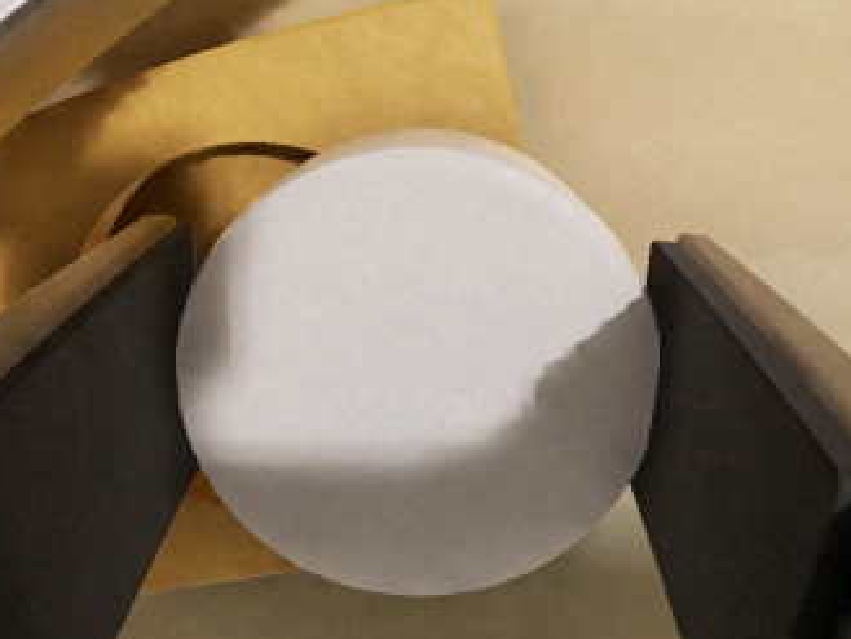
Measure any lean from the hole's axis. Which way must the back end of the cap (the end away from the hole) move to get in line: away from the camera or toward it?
Away from the camera

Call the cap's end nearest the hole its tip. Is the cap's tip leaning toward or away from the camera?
It's leaning away from the camera.

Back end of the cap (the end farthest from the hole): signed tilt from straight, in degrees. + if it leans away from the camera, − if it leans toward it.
-4°

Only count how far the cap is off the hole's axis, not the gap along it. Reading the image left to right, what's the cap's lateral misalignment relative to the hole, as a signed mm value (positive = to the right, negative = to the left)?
+20.0 mm

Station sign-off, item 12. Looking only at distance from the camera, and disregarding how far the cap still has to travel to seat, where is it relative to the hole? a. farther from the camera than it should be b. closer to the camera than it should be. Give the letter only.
b
